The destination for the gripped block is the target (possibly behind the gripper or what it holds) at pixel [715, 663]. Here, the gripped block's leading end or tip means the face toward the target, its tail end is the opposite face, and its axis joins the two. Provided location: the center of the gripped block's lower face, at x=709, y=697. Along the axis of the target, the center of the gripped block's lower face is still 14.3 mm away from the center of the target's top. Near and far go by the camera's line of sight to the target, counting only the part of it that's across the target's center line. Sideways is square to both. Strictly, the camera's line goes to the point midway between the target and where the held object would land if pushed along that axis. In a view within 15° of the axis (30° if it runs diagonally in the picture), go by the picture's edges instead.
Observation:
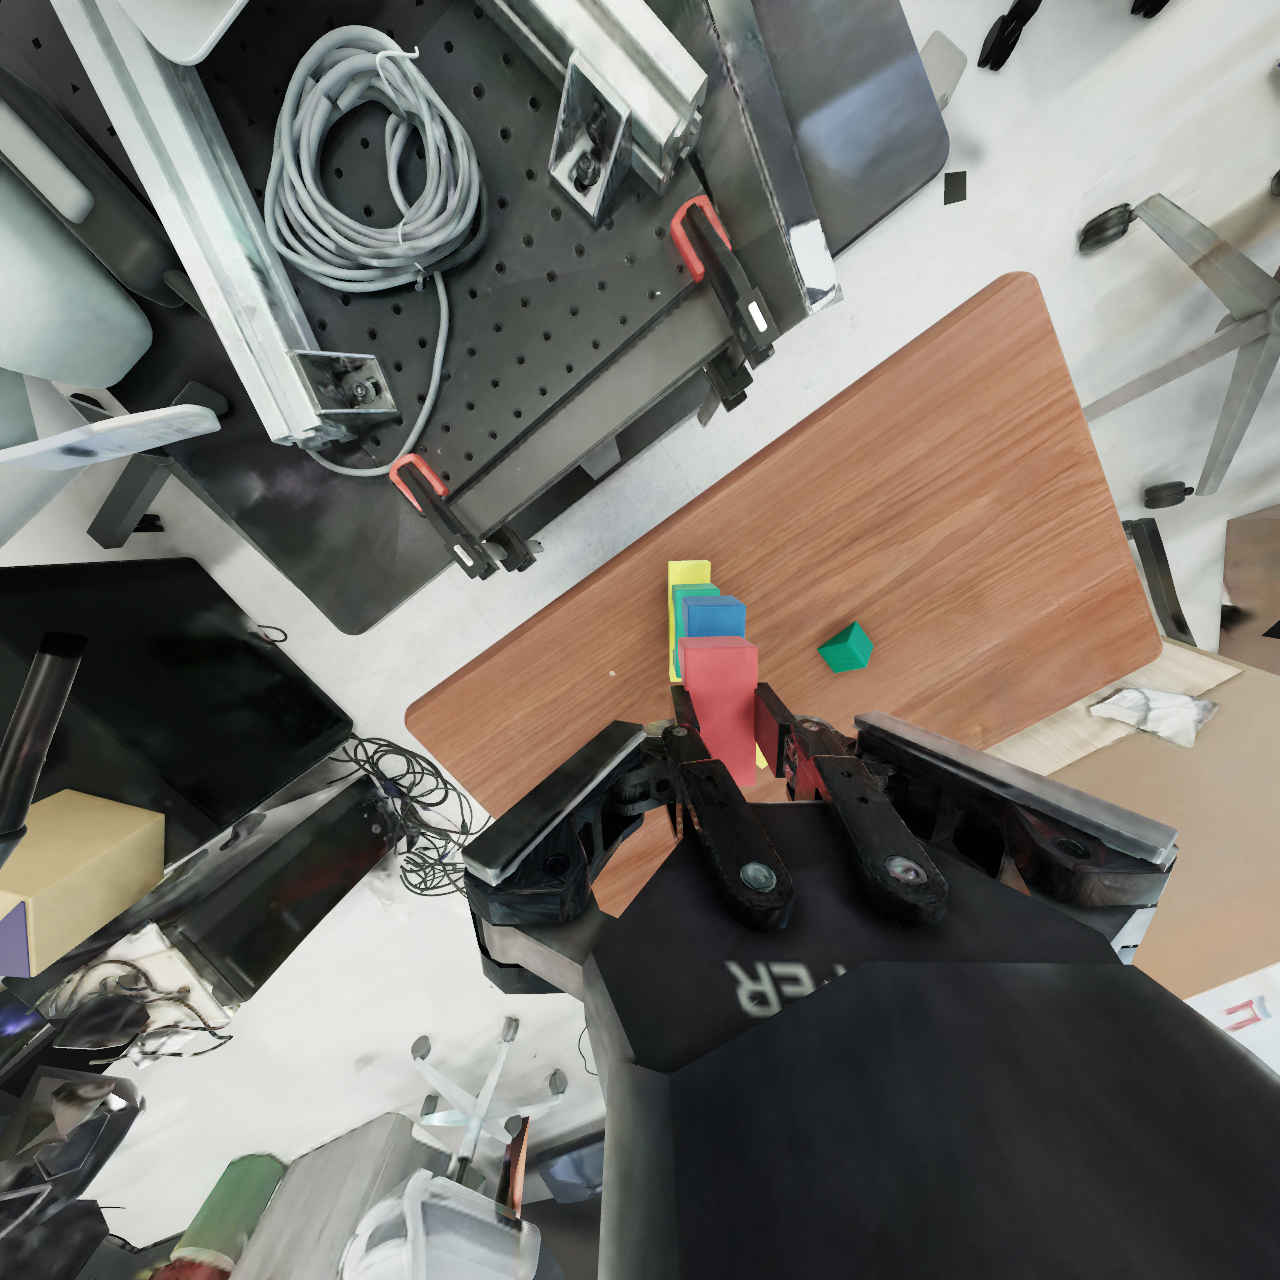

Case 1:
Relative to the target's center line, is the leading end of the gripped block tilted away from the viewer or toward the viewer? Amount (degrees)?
Away, 6°
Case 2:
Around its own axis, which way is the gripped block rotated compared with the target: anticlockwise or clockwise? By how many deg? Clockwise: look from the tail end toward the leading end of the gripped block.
0°
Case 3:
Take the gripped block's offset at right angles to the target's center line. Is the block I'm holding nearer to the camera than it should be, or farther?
It's farther than it should be.
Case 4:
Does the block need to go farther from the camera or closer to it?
Closer to the camera, by 9 mm.
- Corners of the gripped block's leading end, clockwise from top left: x=677, y=637, x=740, y=635, x=739, y=755, x=679, y=756
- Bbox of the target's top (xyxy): [686, 604, 747, 718]
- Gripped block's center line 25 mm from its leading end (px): x=719, y=716
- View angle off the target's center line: 22°
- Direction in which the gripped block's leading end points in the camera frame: [0.01, -0.16, 0.99]
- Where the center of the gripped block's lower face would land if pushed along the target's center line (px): x=704, y=686
